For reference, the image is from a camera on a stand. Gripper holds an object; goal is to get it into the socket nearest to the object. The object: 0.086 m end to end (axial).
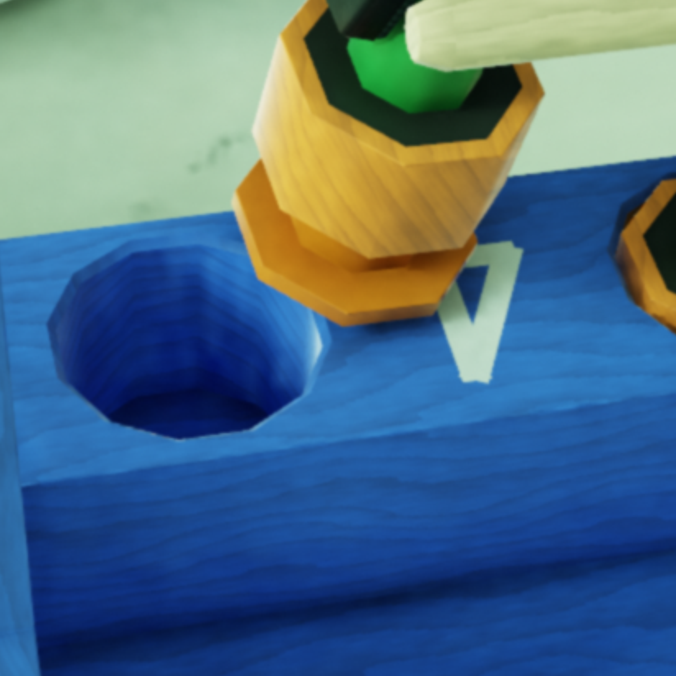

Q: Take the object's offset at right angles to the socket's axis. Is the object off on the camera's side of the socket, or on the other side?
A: the other side
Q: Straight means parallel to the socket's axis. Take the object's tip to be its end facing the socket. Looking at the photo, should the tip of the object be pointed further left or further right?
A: It should be pointed further right.
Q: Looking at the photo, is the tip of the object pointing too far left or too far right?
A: It's pointing too far left.
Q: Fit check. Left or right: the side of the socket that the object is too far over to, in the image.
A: Right
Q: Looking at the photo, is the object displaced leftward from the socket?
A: No
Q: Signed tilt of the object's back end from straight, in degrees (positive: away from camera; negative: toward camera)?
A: -6°
